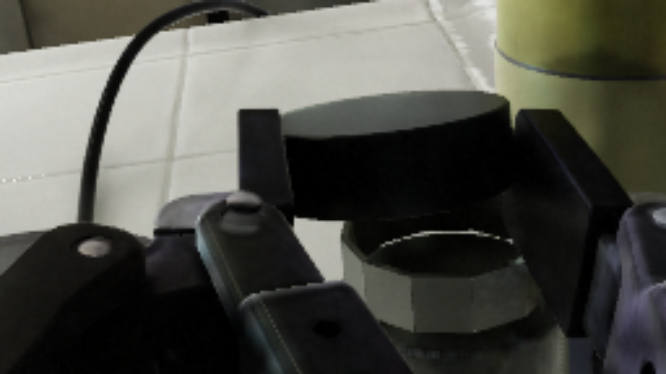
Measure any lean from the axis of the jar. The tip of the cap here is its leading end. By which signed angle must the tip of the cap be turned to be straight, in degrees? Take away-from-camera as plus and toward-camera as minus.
+13°
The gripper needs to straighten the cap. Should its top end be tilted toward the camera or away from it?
toward
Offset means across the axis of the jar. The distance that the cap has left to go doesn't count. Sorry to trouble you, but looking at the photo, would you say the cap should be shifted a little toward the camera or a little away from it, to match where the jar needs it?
away
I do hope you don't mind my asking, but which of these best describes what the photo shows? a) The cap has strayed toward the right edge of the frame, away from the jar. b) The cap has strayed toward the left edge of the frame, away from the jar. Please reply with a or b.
b
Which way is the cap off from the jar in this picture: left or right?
left
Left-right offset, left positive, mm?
9.8 mm
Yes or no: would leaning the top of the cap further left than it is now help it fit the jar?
no
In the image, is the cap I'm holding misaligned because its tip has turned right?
Yes
